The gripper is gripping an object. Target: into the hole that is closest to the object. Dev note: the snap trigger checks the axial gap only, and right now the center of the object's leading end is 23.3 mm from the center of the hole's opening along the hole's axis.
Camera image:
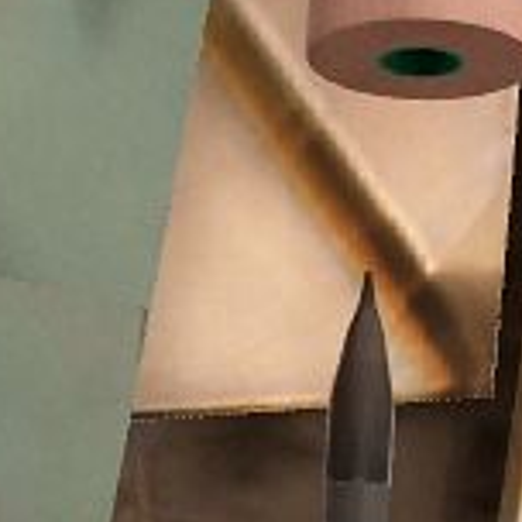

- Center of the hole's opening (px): (420, 62)
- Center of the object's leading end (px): (368, 272)
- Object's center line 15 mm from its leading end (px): (361, 399)
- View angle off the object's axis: 75°
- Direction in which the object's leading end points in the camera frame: [0.06, -1.00, 0.04]
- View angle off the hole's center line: 71°
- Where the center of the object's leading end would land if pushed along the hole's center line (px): (380, 71)
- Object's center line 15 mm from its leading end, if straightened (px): (361, 400)
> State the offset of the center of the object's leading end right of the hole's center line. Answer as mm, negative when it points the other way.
-5
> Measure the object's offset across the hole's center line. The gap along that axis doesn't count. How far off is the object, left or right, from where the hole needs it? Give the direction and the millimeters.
5 mm left
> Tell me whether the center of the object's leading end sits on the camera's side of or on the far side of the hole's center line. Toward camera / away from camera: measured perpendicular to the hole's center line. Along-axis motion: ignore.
Far side
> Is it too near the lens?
No
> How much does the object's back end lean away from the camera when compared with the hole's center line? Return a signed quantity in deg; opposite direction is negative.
-3
